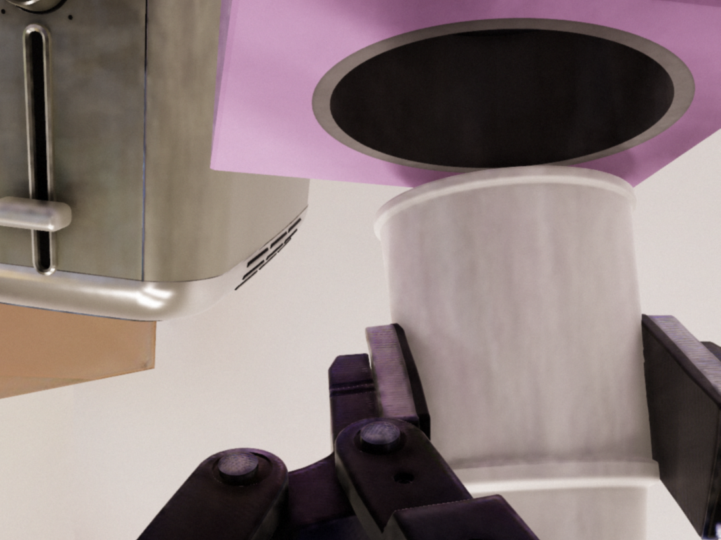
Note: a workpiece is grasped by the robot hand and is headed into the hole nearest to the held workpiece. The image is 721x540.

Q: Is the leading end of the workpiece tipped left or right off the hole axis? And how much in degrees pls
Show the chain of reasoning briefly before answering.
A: Leading end at (501, 211)
50 mm back along its center line: (529, 494)
If it were straight, that would be at (503, 494)
The difference has a component of 26.7 px right
At about 6.13 px/mm, that's 26.7 / 6.13 = 4.4 mm
Its tail end leans asin(4.4 / 50) = 5° that way, so its leading end points left
Answer: left, 5 degrees
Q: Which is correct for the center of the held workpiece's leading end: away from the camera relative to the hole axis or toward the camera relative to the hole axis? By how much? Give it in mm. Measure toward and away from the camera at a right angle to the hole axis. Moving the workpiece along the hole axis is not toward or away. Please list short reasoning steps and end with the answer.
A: Leading end at (501, 211), hole at (496, 109)
Gap along the axis ≈ 8.5 mm
Pushed straight in, it lands at (501, 167)
Its miss has a component of 57.4 px away from the camera
Scale that way ≈ 2.28 px/mm
Offset = 57.4 / 2.28 = 25.2 mm
Answer: away, 25.2 mm
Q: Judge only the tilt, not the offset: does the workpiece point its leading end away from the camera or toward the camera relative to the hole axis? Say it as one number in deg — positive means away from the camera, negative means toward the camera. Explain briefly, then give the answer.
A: If it were straight, the workpiece would be seen about 72° from end-on
It's seen about 72° from end-on
Its tail end leans 72 - 72 = 0°
Answer: 0
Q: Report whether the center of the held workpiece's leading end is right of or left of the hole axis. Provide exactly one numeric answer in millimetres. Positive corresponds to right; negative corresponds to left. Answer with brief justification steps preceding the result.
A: Leading end at (501, 211), hole at (496, 109)
Gap along the axis ≈ 8.5 mm
Pushed straight in, it lands at (501, 167)
Its miss has a component of 4.7 px right
Scale that way ≈ 6.05 px/mm
Offset = 4.7 / 6.05 = 0.8 mm
Answer: 0.8
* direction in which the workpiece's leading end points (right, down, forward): [-0.04, -0.97, 0.24]
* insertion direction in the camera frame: [0.04, -0.97, 0.22]
